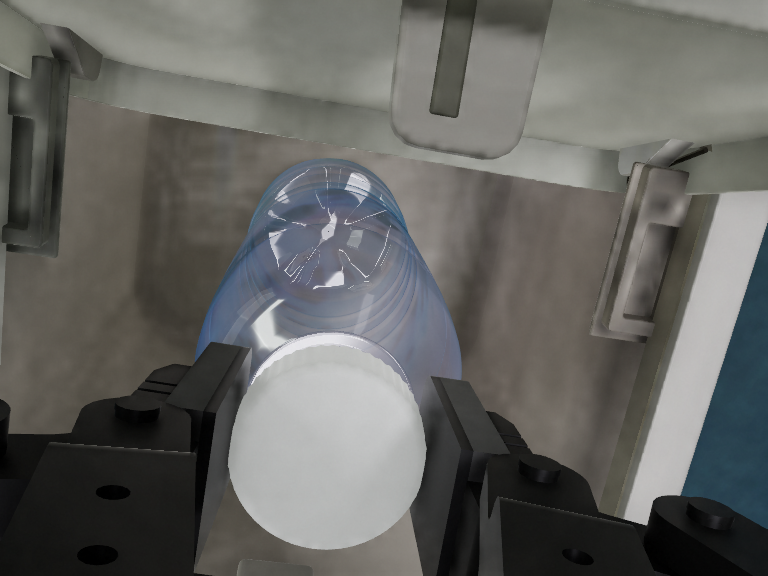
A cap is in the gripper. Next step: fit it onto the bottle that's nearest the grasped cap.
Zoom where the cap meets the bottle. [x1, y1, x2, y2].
[150, 236, 490, 576]
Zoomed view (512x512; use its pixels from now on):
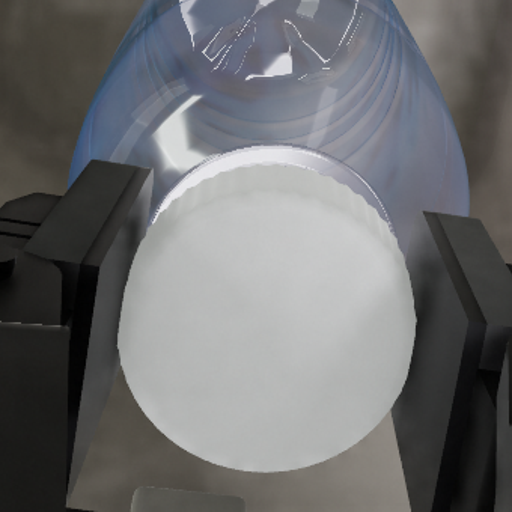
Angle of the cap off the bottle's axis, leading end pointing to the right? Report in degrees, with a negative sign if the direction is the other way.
+1
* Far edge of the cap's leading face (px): (271, 431)
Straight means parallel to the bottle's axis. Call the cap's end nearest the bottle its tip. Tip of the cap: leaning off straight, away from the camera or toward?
Away
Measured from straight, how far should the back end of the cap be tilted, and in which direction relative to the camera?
6°, away from the camera
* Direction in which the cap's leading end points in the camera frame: [-0.05, -0.18, 0.98]
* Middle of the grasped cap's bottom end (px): (269, 300)
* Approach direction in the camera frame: [-0.07, -0.29, 0.96]
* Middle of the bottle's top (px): (270, 267)
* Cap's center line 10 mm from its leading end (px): (267, 335)
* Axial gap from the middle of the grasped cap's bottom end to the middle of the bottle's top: 0.0082 m
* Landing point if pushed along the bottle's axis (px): (269, 267)
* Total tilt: 7°
